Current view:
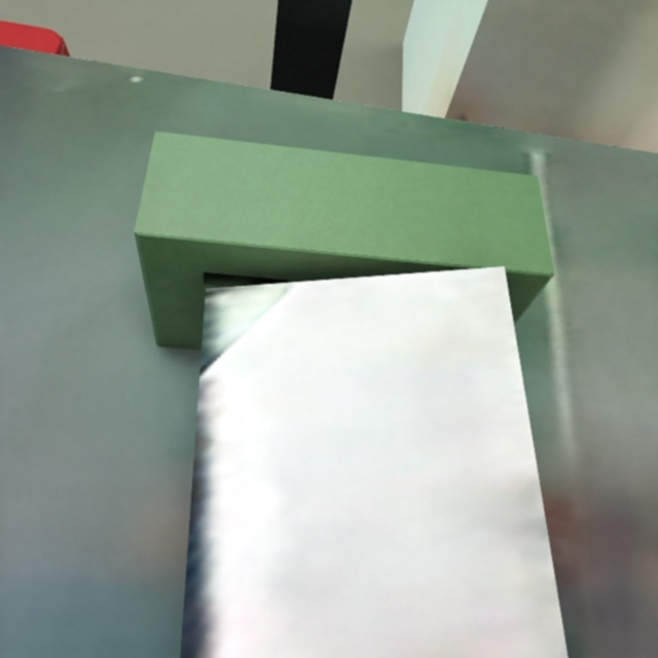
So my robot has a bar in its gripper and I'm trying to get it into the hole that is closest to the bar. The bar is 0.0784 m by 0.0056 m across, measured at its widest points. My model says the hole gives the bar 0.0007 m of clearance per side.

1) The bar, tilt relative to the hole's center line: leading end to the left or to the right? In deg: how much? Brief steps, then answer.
Leading end at [353, 282]
50 mm back along its center line: [361, 469]
If it were straight, that would be at [351, 466]
The difference has a component of 9.4 px to the right
At about 4.34 px/mm, that's 9.4 / 4.34 = 2.2 mm
Its tail end leans asin(2.2 / 50) = 3° that way, so its leading end points to the left
Final answer: left, 3°
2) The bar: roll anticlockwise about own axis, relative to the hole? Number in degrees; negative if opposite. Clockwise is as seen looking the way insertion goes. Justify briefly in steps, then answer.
Across its leading end, its midline runs from [209, 293] to [502, 272]
Matched to the hole, that would run from [203, 275] to [493, 289]
So it's rolled about 14° anticlockwise
Final answer: 14
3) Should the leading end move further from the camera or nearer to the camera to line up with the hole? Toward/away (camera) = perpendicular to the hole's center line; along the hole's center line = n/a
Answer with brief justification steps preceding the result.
Leading end at [353, 282], hole at [344, 292]
Gap along the axis ≈ 4.2 mm
Pushed straight in, it lands at [353, 269]
Its miss has a component of 22.7 px nearer to the camera
Scale that way ≈ 1.99 px/mm
Offset = 22.7 / 1.99 = 11.4 mm
Final answer: further
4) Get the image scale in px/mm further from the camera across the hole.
1.9
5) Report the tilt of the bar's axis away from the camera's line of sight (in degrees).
60°
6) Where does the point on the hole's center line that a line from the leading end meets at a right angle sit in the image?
[344, 304]
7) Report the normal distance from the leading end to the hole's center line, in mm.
11.6 mm
